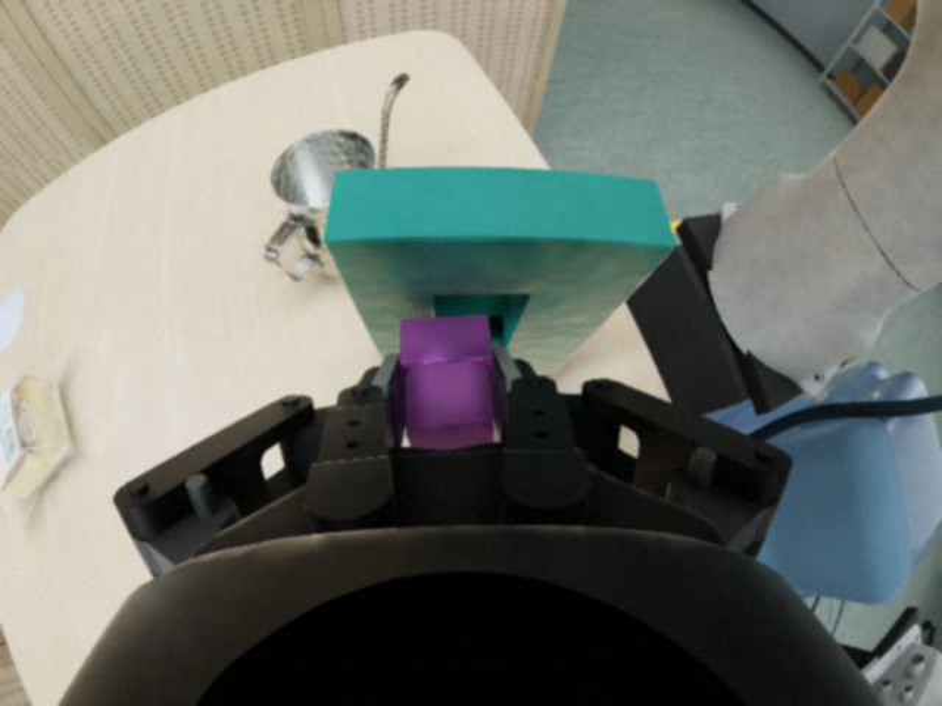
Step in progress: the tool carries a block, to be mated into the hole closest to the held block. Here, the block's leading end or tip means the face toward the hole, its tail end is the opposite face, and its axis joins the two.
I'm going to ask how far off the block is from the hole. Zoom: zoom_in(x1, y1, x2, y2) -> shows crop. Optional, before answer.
zoom_in(240, 190, 570, 520)
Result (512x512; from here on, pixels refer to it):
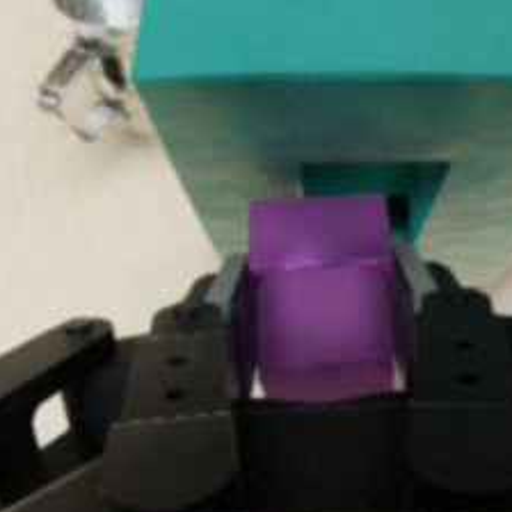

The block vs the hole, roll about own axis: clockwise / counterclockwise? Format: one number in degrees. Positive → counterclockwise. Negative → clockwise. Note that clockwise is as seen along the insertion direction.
1.8

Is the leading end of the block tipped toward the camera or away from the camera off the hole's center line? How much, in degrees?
Away, 14.4 degrees

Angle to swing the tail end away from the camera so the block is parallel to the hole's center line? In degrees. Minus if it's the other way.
14.4

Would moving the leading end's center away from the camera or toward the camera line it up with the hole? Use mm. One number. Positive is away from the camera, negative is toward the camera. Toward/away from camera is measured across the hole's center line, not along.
2.7

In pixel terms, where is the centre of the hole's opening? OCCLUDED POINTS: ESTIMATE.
(365, 215)

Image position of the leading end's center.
(321, 267)

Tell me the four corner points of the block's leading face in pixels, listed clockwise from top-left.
(248, 199), (385, 192), (374, 316), (276, 321)

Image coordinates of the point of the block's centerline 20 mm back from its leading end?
(325, 336)

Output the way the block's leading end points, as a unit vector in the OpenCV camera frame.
[-0.07, -0.85, 0.52]

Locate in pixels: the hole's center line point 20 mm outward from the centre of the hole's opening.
(368, 285)

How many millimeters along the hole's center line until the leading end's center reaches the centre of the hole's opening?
15.4 mm

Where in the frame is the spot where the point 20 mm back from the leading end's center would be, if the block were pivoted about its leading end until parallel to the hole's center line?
(324, 342)

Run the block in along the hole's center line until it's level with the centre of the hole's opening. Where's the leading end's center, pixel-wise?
(320, 213)
